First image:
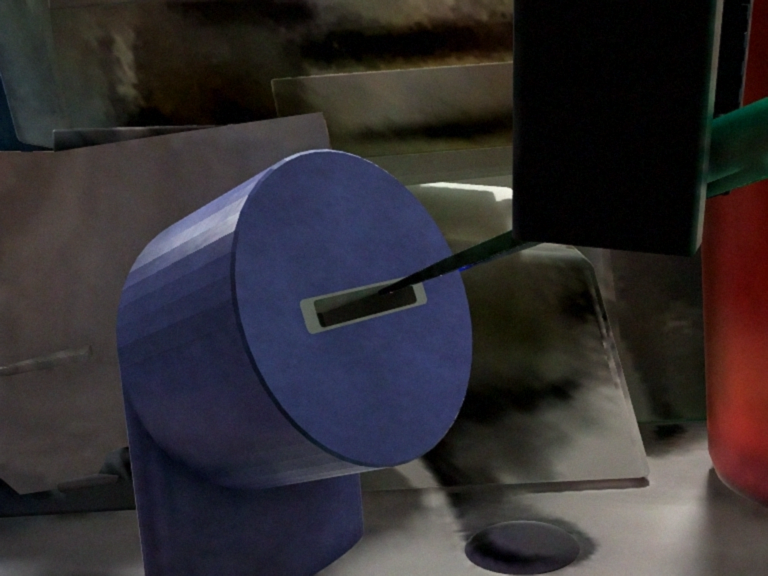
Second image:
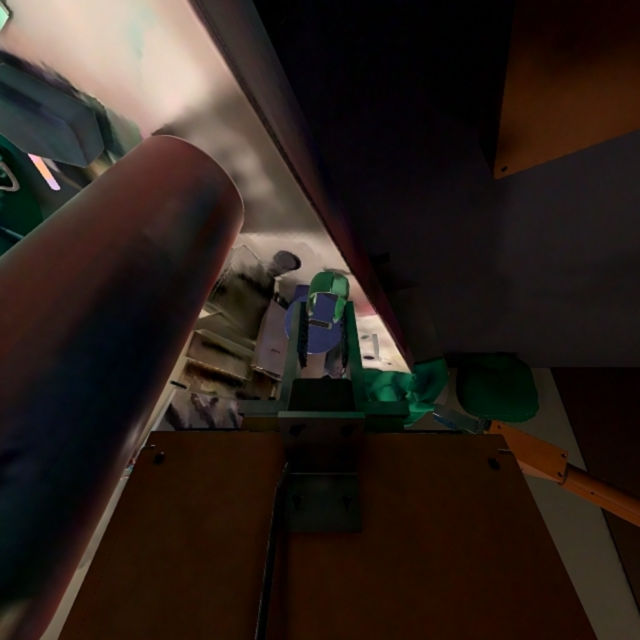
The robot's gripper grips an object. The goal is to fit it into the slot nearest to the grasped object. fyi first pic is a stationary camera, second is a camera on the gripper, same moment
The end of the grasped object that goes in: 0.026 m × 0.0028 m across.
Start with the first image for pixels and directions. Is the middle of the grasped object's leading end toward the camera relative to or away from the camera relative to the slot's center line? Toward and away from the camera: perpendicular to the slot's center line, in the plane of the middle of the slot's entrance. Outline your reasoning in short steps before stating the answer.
Leading end at (417, 281), slot at (368, 301)
Gap along the axis ≈ 17.2 mm
Pushed straight in, it lands at (353, 305)
Its miss has a component of 15.8 px toward the camera
Scale that way ≈ 3.56 px/mm
Offset = 15.8 / 3.56 = 4.4 mm
So: toward
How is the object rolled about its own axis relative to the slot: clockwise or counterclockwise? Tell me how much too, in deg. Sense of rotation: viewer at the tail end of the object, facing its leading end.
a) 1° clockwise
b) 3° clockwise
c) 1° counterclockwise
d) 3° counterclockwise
d
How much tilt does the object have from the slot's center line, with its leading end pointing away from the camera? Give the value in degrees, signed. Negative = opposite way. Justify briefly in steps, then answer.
If it were straight, the object would be seen about 50° from end-on
It's seen about 56° from end-on
Its tail end leans 56 - 50 = 6° away from the camera, so its leading end points toward the camera
So: -6
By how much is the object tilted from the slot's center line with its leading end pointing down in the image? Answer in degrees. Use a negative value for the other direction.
+2
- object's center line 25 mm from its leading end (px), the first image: (537, 233)
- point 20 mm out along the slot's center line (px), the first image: (444, 274)
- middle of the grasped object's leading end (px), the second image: (321, 321)
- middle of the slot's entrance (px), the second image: (315, 322)
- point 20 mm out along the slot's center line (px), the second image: (317, 319)
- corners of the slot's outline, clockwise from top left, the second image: (302, 317), (329, 323), (328, 328), (301, 322)
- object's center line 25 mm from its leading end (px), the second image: (322, 317)
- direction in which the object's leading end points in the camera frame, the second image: [-0.02, 0.14, 0.99]
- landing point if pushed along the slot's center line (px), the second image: (319, 323)
